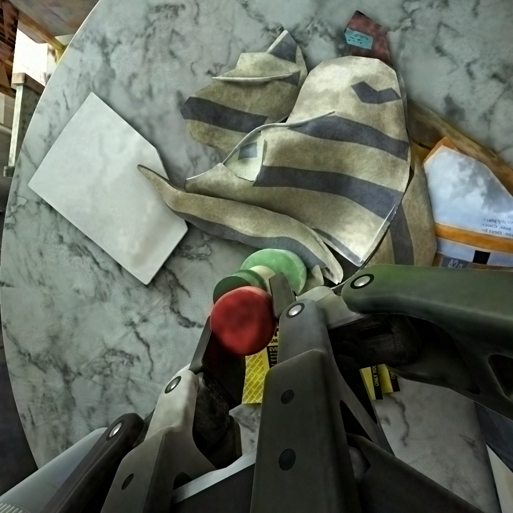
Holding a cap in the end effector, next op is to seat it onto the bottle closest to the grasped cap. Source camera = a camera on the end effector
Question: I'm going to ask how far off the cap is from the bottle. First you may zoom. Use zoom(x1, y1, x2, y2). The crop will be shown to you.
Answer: zoom(140, 220, 300, 380)
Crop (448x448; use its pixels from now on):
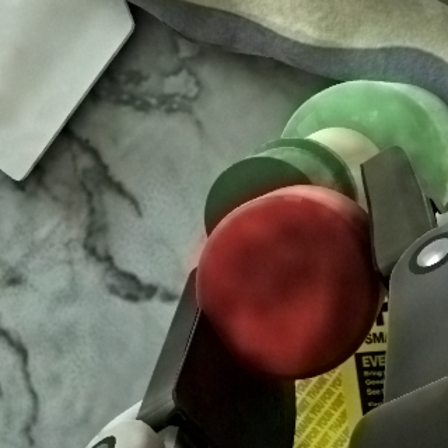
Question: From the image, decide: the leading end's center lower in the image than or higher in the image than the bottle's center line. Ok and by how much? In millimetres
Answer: lower, 6.2 mm
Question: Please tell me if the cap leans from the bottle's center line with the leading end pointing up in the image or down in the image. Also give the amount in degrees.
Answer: 0°
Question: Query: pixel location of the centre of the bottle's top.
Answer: x=262, y=219
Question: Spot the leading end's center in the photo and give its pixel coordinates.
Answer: x=305, y=267
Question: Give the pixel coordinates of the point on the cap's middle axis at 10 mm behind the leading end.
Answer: x=289, y=284
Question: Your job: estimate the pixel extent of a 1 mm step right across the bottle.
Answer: 5.8
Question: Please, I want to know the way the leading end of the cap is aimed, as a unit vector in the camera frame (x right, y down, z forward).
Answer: [0.19, 0.00, 0.98]
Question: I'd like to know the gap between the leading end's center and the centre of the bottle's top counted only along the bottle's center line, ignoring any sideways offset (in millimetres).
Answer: 6.4 mm
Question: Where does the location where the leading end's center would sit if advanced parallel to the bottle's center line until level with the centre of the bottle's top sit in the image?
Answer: x=314, y=258
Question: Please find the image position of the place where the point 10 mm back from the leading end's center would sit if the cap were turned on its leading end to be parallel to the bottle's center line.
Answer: x=289, y=284
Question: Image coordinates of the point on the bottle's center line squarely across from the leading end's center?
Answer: x=251, y=226
